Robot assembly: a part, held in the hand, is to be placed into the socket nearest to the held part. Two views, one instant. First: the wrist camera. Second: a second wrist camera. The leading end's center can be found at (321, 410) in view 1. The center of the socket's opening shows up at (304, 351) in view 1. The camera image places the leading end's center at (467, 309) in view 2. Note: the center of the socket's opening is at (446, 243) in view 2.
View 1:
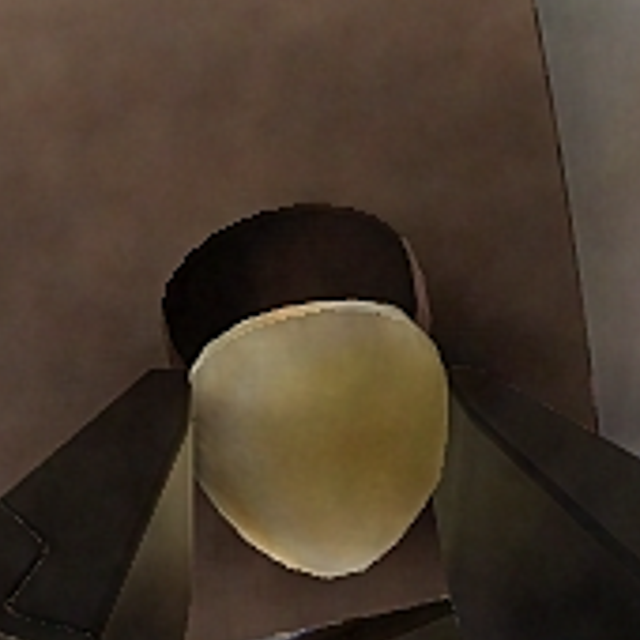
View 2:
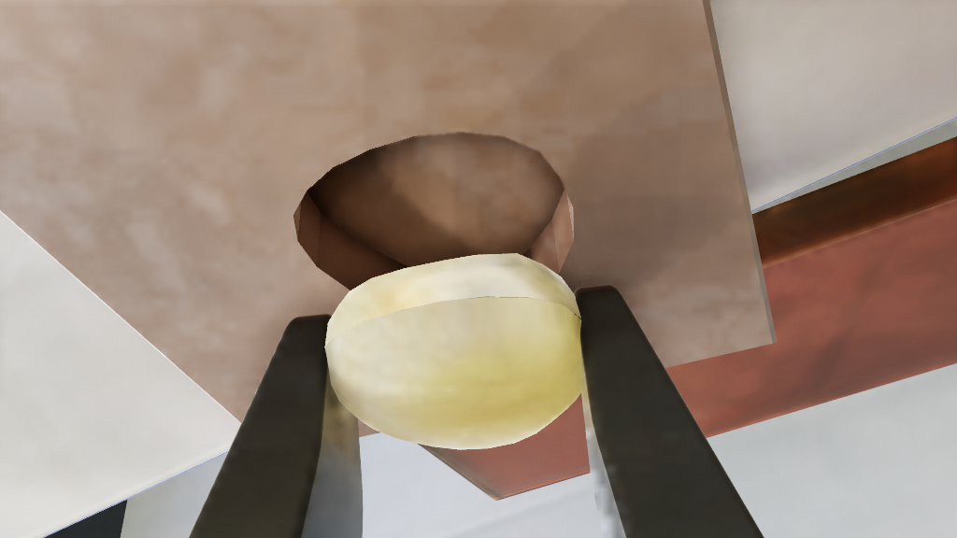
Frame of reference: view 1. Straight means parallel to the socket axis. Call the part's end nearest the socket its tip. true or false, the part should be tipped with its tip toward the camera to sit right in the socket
false
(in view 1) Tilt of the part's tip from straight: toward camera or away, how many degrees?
Toward, 11.1°
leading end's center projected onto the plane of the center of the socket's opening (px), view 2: (465, 269)
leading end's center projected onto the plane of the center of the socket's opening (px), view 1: (315, 392)
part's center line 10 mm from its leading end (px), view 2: (475, 405)
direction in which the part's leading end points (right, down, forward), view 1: [-0.03, -0.44, 0.90]
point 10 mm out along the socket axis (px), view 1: (314, 386)
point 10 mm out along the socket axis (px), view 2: (450, 326)
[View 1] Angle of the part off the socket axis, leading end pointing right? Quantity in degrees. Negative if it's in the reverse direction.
3.2
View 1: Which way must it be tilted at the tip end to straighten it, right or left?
left
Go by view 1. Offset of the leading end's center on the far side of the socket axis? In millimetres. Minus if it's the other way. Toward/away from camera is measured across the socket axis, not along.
5
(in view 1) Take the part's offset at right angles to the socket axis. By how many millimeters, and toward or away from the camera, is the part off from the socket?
5 mm away from the camera.
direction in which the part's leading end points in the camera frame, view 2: [-0.08, -0.89, 0.46]
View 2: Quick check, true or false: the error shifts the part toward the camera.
False
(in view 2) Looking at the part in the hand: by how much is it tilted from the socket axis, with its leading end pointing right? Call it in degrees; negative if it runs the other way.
-1.2
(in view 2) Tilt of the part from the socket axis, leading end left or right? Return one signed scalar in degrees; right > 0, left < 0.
-1.2
